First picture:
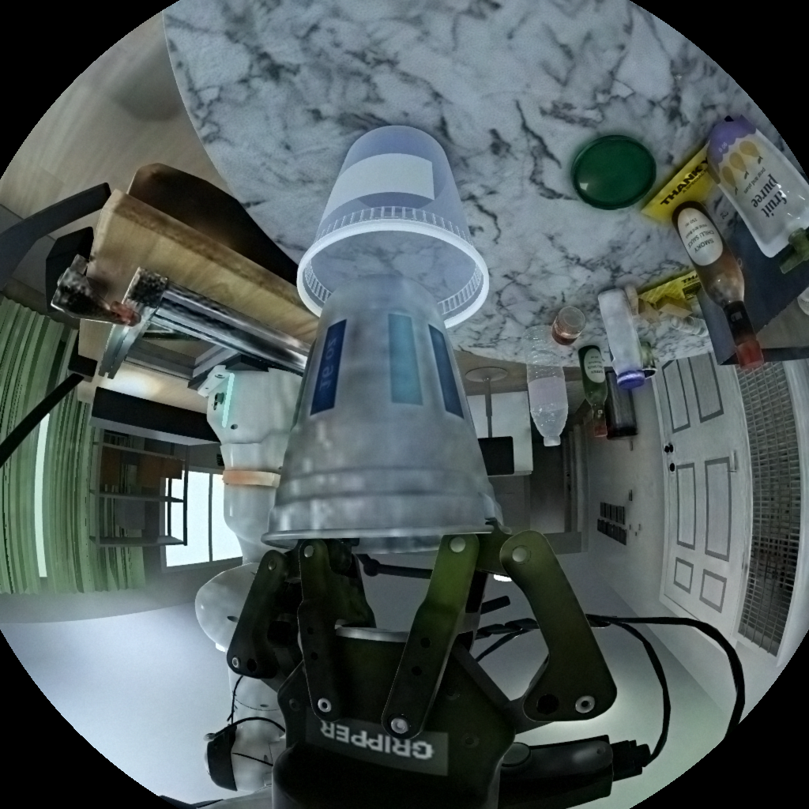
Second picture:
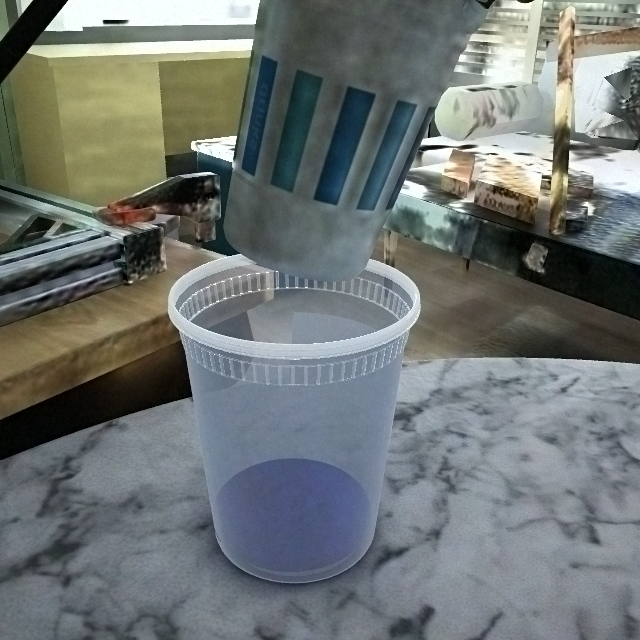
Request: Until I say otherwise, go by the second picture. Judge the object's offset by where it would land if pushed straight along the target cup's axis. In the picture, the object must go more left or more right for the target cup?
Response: More right
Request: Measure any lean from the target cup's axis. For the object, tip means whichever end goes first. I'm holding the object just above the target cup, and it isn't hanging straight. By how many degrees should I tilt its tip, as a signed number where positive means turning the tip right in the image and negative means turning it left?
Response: 16°
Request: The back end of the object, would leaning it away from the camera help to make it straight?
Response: No
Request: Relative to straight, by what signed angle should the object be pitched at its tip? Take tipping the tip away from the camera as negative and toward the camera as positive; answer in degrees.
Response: -2°
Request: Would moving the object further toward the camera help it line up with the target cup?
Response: Yes
